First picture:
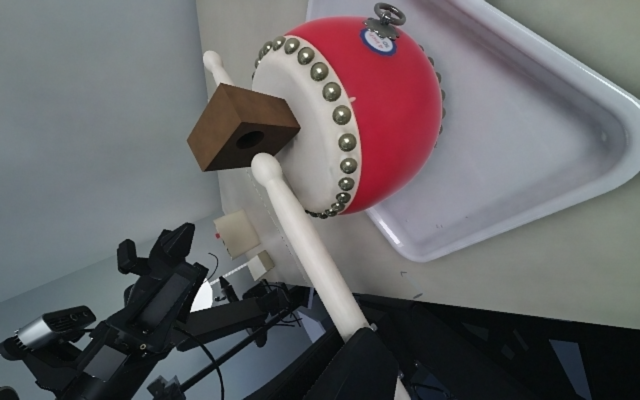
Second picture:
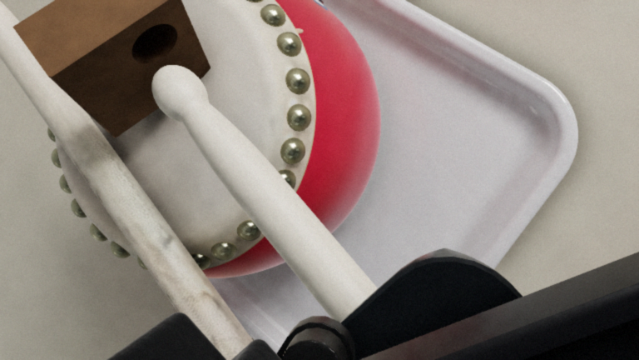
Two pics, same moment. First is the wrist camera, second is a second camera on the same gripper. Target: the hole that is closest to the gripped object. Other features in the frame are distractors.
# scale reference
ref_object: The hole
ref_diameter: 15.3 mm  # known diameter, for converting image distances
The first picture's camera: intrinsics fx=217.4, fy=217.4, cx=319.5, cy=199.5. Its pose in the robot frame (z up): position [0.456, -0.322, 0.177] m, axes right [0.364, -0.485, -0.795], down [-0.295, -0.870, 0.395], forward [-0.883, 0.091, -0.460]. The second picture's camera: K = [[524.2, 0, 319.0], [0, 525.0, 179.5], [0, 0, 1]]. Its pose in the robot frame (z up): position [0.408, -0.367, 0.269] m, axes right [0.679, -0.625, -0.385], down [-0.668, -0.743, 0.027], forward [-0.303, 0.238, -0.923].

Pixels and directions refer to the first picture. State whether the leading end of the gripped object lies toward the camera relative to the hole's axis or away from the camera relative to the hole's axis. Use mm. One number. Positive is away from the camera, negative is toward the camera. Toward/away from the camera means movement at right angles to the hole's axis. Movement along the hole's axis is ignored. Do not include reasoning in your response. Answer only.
5
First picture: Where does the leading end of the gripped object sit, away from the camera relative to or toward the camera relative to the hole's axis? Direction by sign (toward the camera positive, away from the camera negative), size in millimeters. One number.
-5
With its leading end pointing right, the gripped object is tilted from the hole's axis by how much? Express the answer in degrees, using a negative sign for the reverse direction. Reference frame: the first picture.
-1
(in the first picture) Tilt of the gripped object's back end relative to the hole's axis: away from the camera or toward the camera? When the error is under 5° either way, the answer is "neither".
neither
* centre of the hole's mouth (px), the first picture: x=250, y=140
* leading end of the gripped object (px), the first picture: x=258, y=154
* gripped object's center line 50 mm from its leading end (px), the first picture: x=304, y=238
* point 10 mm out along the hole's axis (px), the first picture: x=259, y=157
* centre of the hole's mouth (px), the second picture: x=155, y=44
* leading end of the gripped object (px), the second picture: x=161, y=71
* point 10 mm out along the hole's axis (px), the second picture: x=173, y=67
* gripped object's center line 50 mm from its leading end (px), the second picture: x=263, y=193
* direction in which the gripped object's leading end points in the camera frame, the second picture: [-0.64, -0.73, 0.24]
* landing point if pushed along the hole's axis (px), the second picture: x=149, y=56
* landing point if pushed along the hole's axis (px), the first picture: x=252, y=144
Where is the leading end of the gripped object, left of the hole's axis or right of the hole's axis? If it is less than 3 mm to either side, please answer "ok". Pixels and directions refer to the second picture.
left
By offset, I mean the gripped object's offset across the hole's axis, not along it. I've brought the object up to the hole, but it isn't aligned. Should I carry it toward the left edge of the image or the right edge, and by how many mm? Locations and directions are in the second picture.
The right edge, 4 mm
